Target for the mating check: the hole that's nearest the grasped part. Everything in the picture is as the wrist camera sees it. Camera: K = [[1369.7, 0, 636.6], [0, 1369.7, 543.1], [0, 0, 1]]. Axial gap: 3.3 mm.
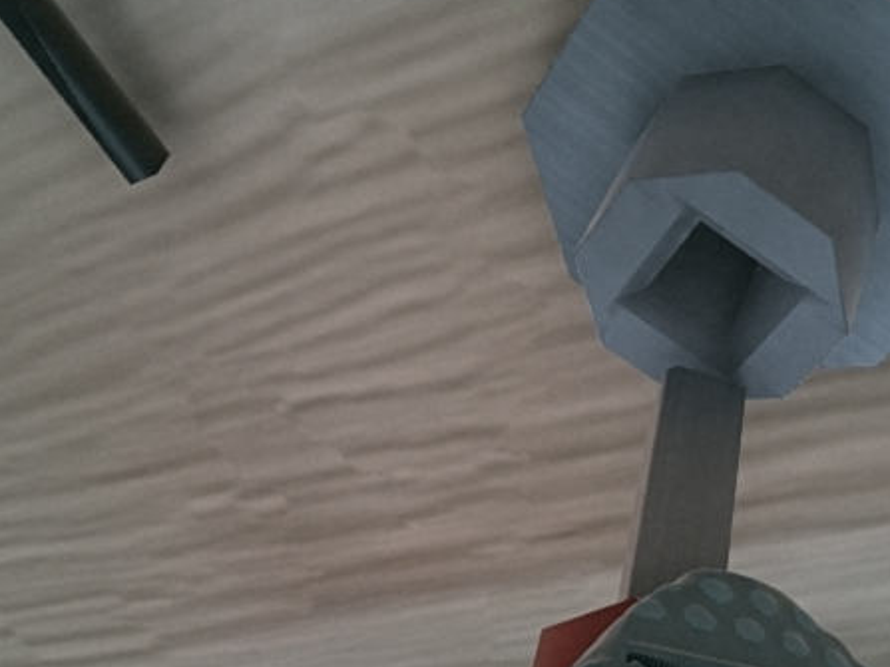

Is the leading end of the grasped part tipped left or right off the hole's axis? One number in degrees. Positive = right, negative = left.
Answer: -8.3
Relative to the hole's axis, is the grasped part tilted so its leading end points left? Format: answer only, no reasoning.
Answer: yes
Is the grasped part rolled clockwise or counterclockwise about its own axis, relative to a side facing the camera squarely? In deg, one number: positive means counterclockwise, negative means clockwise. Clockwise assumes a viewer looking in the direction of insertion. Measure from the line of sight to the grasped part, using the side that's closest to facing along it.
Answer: -7.8
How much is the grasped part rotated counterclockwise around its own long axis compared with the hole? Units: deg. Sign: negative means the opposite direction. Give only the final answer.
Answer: 18.9
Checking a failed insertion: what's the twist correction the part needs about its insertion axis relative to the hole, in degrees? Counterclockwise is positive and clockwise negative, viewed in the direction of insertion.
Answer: -18.9°
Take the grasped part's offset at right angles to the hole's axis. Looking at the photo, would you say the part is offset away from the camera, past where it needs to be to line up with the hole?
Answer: Yes
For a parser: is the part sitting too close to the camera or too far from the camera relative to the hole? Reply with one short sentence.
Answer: It is too far from the camera.
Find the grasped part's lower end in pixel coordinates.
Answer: x=698, y=395
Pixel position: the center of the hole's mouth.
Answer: x=709, y=295
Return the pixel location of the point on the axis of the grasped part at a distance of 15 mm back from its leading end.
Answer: x=682, y=506
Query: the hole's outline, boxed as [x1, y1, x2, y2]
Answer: [621, 211, 802, 372]
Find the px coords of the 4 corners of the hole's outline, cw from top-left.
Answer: x=690, y=211, x=802, y=290, x=727, y=372, x=621, y=300
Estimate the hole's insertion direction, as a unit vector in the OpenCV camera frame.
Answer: [0.26, -0.68, 0.68]
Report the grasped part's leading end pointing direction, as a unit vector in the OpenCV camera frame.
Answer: [0.12, -0.71, 0.69]
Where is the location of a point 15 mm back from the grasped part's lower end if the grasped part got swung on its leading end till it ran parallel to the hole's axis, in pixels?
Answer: x=657, y=501
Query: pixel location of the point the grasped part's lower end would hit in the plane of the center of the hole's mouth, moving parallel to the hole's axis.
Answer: x=706, y=374
